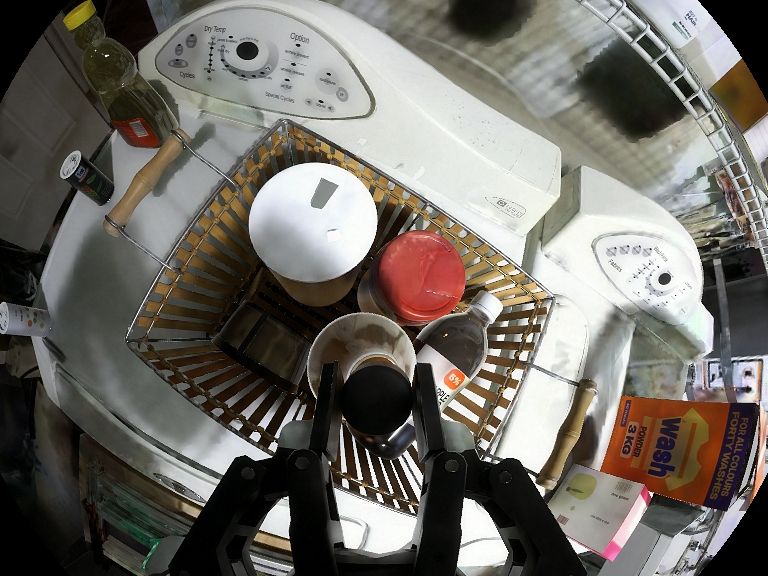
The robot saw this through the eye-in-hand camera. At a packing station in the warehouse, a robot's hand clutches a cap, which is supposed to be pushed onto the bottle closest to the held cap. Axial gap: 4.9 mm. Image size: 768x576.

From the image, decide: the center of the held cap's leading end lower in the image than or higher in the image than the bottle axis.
lower
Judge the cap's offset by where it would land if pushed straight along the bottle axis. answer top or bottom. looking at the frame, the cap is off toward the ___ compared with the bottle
bottom
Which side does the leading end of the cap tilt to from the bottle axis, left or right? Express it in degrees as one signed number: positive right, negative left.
13
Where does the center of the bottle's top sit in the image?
(376, 381)
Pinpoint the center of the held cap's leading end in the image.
(377, 394)
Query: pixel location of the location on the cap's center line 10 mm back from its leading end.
(377, 399)
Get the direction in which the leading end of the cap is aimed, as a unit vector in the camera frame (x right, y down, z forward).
[0.01, 0.14, 0.99]
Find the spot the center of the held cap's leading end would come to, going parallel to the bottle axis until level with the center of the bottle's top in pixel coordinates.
(375, 392)
